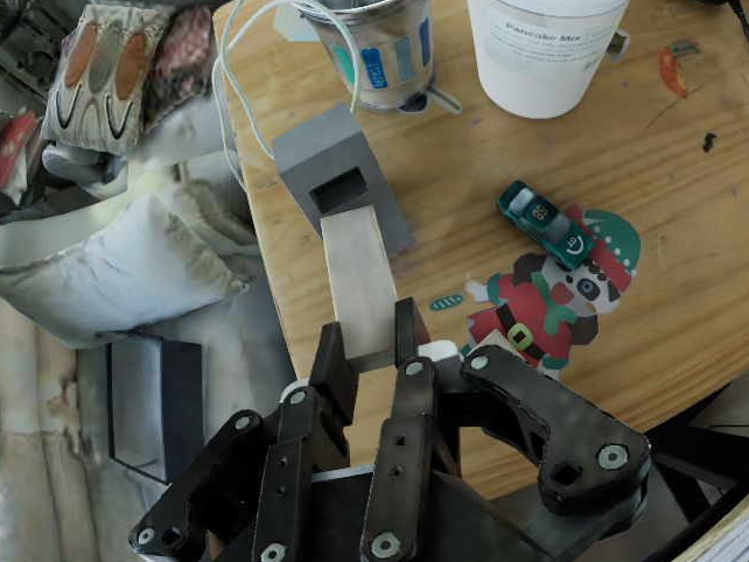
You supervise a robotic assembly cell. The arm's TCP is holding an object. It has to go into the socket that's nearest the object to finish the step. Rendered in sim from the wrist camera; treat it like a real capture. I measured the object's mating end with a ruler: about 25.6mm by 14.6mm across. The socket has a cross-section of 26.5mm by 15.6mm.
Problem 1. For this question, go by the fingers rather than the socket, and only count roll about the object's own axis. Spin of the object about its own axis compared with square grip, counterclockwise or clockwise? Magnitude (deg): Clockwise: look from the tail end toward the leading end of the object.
Clockwise, 11 degrees

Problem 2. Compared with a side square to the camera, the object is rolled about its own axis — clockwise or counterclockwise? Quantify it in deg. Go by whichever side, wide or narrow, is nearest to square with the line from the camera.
Counterclockwise, 4 degrees

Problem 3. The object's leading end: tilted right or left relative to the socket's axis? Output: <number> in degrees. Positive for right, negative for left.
7

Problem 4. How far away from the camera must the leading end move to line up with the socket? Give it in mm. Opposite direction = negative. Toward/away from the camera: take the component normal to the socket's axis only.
-12.5

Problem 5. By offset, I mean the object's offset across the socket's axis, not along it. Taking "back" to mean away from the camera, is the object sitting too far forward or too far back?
too far back

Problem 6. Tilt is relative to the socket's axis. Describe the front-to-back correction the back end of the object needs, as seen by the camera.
Leaning toward the camera

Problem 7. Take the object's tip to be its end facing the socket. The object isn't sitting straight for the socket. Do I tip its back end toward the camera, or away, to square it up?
Toward

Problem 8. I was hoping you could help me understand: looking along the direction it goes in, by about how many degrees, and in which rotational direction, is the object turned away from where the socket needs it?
11° clockwise

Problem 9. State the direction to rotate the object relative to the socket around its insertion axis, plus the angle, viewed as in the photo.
counterclockwise, 11°
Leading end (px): (349, 221)
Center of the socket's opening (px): (339, 190)
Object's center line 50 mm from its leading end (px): (367, 305)
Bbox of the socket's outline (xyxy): [307, 165, 369, 214]
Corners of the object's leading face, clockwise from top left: (319, 217), (372, 204), (377, 225), (327, 238)
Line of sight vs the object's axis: 45 degrees
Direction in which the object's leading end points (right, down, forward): [-0.20, -0.72, 0.67]
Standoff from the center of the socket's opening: 9.3 mm
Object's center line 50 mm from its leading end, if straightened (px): (378, 292)
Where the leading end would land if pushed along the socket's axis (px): (345, 211)
